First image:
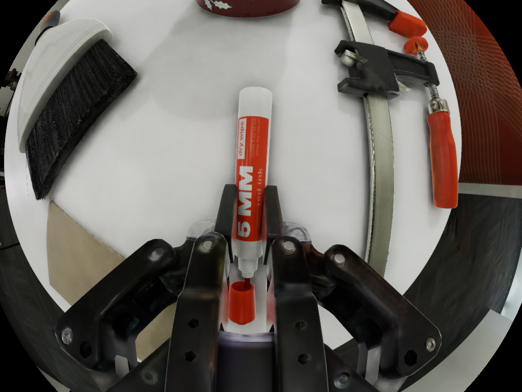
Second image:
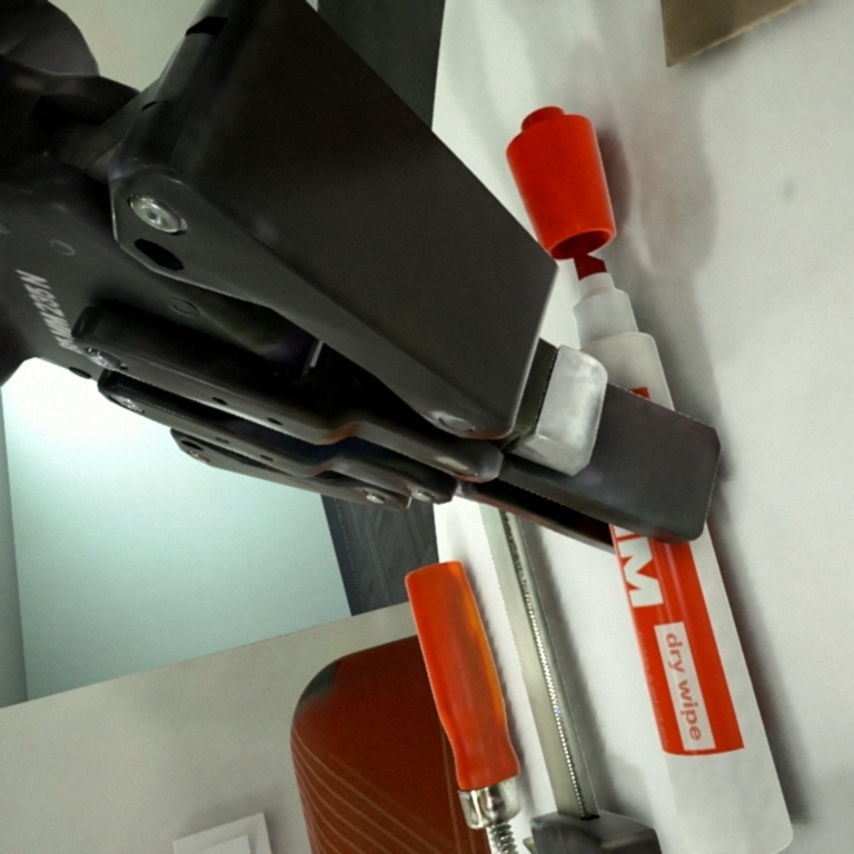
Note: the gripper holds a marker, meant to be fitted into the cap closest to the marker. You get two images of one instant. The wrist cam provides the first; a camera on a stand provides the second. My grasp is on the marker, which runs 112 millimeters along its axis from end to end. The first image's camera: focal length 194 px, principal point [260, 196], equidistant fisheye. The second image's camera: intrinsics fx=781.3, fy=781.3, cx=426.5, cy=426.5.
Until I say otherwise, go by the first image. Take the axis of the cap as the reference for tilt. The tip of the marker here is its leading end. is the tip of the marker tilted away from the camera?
yes
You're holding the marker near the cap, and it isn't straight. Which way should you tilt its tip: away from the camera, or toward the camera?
toward
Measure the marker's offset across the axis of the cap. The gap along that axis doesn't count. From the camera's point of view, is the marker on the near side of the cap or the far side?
The far side.
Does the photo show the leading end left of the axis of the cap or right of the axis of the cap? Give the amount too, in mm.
right, 3.2 mm
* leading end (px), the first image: [247, 283]
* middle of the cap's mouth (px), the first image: [241, 286]
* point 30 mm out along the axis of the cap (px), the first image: [242, 239]
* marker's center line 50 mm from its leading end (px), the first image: [250, 203]
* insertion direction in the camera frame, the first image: [-0.04, 1.00, 0.08]
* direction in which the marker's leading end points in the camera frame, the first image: [-0.05, 0.99, 0.11]
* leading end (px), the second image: [583, 254]
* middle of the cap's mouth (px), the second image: [579, 245]
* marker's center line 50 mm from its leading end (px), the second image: [645, 496]
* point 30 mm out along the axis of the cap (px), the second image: [621, 388]
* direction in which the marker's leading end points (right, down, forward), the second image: [-0.20, -0.96, 0.20]
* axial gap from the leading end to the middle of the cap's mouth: 0.6 mm
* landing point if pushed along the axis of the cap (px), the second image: [582, 251]
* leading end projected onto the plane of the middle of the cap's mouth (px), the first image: [247, 284]
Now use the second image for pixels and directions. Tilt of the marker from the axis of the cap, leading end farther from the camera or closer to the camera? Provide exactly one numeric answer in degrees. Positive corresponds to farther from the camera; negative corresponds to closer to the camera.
1
